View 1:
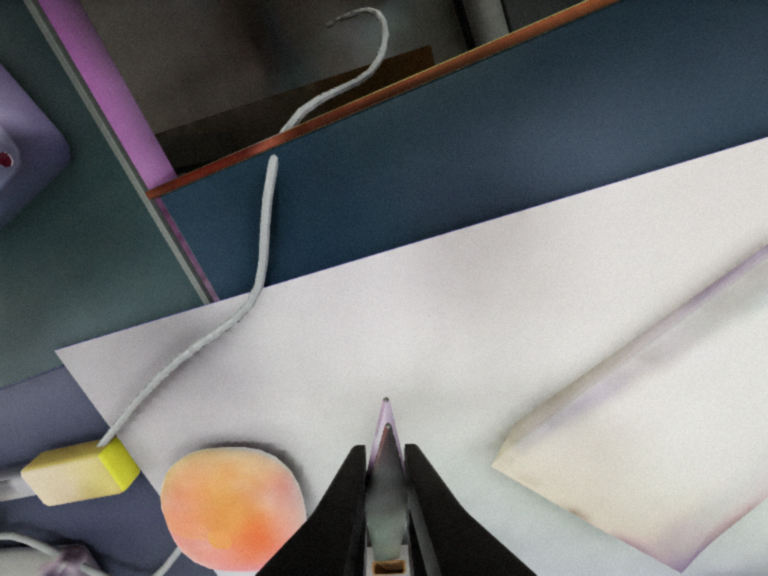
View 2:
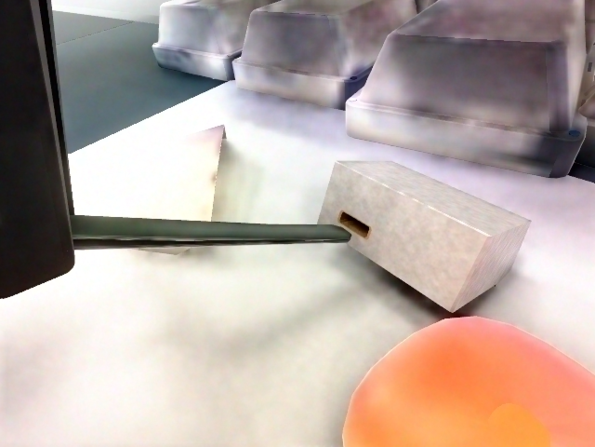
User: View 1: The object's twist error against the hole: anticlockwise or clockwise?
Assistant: The twist error is anticlockwise.
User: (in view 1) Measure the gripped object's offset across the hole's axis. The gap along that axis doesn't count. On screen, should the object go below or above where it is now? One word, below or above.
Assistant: below
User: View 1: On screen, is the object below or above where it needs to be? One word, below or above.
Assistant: above
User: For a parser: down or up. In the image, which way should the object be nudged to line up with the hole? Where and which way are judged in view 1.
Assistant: down
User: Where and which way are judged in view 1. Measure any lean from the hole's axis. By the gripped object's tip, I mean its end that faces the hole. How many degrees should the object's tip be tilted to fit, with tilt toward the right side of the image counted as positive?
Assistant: 15°
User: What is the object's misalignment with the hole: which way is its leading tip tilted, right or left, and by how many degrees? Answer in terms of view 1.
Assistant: Left, 15 degrees
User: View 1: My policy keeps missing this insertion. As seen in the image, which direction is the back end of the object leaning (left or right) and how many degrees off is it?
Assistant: Right, 15 degrees
